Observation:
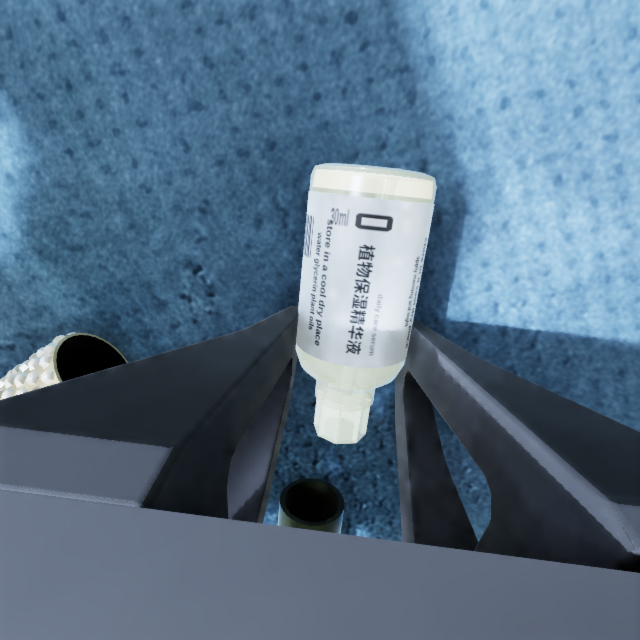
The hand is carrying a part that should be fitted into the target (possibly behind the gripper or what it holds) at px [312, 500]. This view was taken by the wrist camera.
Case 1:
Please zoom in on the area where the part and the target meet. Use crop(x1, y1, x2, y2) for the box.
crop(180, 180, 560, 560)
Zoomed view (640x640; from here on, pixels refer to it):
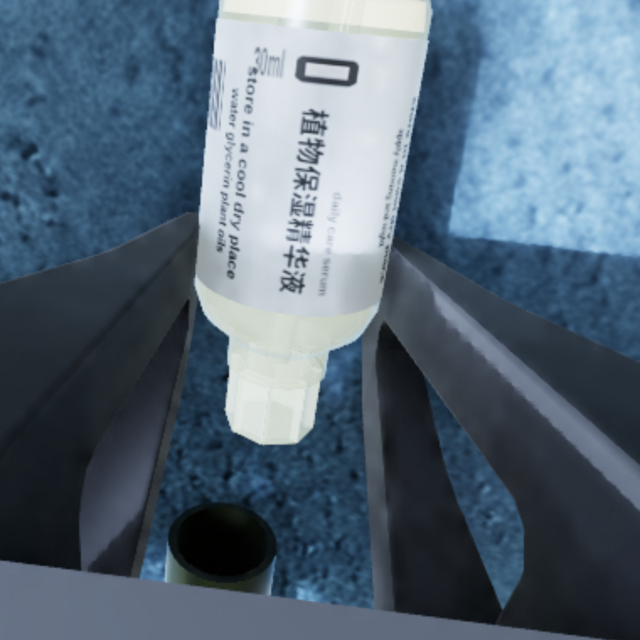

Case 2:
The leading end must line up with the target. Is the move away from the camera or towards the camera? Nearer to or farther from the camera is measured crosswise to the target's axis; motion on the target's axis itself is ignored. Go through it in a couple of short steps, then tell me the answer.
Leading end at (268, 419), target at (222, 539)
Gap along the axis ≈ 22.8 mm
Pushed straight in, it lands at (253, 536)
Its miss has a component of 7.1 px away from the camera
Scale that way ≈ 4.33 px/mm
Offset = 7.1 / 4.33 = 1.6 mm
Final answer: towards

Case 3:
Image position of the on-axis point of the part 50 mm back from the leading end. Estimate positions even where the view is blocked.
(311, 99)

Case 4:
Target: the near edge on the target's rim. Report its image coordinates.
(217, 575)

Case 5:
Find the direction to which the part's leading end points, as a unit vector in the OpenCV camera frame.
[-0.10, 0.95, 0.31]

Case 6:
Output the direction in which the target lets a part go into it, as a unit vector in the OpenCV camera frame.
[-0.10, 0.95, 0.30]

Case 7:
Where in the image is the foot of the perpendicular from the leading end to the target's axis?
(235, 420)

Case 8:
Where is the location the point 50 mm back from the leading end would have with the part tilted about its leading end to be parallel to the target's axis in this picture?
(309, 99)
